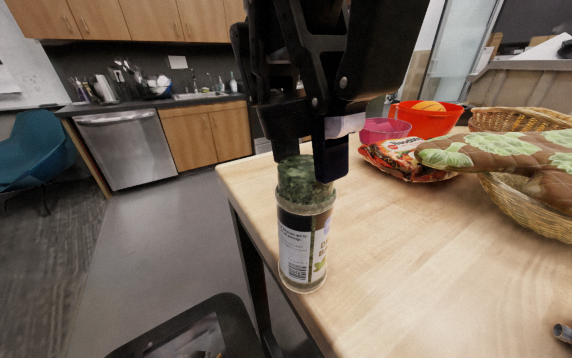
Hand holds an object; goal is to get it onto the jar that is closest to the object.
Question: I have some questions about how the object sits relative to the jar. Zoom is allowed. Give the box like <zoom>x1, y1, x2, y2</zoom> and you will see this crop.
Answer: <zoom>240, 70, 370, 200</zoom>
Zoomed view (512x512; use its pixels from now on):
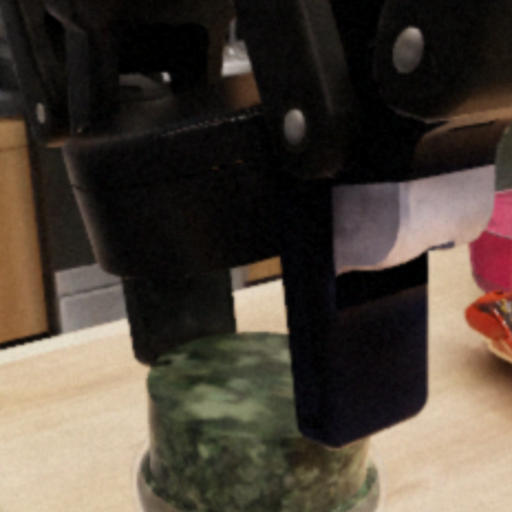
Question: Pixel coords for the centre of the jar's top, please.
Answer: [260, 378]
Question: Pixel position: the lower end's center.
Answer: [242, 220]
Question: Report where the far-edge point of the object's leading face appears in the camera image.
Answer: [245, 186]
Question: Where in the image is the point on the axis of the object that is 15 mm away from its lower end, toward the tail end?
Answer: [220, 127]
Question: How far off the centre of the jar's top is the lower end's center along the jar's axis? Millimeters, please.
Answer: 28.1 mm
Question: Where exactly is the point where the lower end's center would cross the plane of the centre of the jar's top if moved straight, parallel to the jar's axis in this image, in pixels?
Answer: [239, 372]
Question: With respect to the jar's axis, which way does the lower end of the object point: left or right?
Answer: right
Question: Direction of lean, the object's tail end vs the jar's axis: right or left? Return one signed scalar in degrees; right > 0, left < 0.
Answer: -14
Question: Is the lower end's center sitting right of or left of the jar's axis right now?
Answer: left
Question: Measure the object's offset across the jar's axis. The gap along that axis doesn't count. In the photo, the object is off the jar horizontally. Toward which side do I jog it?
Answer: The right side
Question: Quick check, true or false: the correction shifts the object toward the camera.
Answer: True
